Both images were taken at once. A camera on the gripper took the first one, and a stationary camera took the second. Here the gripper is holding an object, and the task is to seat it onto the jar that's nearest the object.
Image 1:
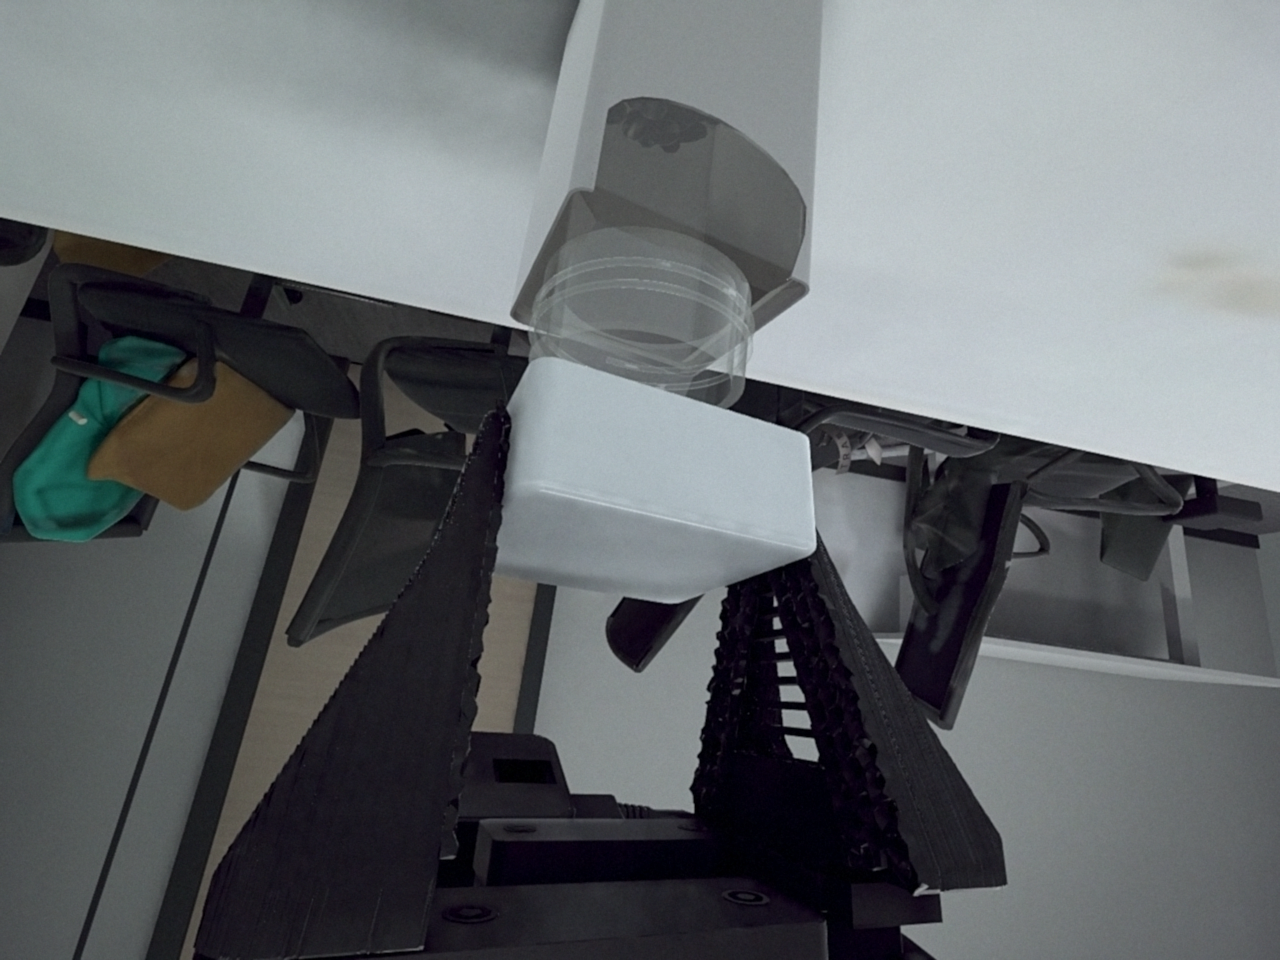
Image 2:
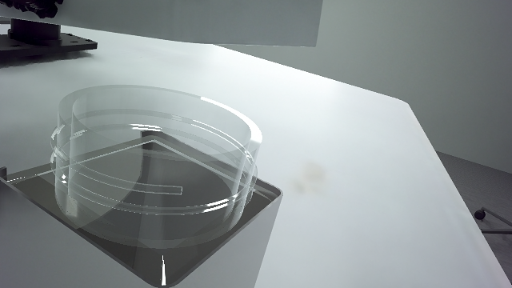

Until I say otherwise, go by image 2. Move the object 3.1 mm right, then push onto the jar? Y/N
No. Swing the object's rear end 6.7° right and 5.8° to the near side, pivoting on its leading end. Then make that move, and slide it straight on.
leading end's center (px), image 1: [626, 458]
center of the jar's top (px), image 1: [636, 379]
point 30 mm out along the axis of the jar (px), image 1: [619, 498]
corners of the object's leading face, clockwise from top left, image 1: [536, 349], [818, 437], [678, 521], [470, 475]
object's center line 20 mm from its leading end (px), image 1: [620, 542]
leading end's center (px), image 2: [168, 32]
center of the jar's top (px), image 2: [168, 115]
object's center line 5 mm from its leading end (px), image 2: [169, 10]
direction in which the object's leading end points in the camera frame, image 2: [-0.11, 0.95, 0.30]
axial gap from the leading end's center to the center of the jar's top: 21.3 mm
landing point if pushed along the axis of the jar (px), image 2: [157, 112]
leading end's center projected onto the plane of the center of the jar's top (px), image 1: [637, 373]
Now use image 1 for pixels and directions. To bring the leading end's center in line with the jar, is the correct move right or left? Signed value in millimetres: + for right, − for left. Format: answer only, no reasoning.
-0.2
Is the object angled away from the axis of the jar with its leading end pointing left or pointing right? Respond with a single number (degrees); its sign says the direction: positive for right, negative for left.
-3.3
